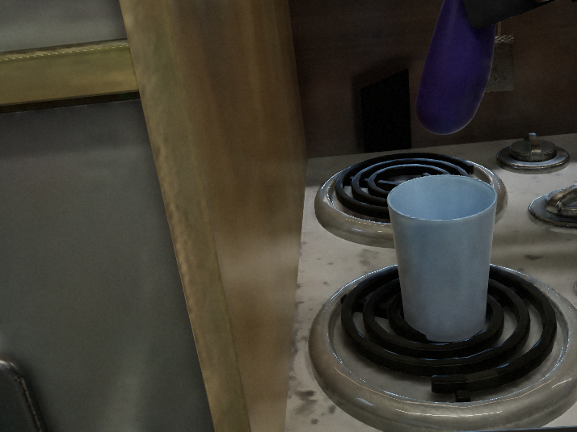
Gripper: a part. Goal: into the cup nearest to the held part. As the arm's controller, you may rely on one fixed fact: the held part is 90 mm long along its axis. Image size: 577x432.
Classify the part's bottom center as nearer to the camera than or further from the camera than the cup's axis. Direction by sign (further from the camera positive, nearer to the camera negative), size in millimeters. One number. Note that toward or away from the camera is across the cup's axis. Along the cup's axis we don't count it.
30.9
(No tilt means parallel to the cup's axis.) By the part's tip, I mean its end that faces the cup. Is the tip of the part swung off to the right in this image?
No.
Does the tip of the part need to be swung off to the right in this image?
Yes.
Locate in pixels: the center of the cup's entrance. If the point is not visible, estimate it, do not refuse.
(441, 196)
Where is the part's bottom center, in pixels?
(437, 132)
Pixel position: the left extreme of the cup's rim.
(388, 197)
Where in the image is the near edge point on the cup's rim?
(442, 219)
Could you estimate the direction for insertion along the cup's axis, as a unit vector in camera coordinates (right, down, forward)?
[0.12, 0.90, 0.42]
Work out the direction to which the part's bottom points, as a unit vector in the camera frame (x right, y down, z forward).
[-0.13, 0.88, 0.46]
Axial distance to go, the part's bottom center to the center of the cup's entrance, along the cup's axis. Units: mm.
19.0 mm
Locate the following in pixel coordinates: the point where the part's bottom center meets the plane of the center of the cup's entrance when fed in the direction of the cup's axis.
(438, 169)
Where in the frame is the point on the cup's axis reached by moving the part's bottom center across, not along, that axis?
(440, 156)
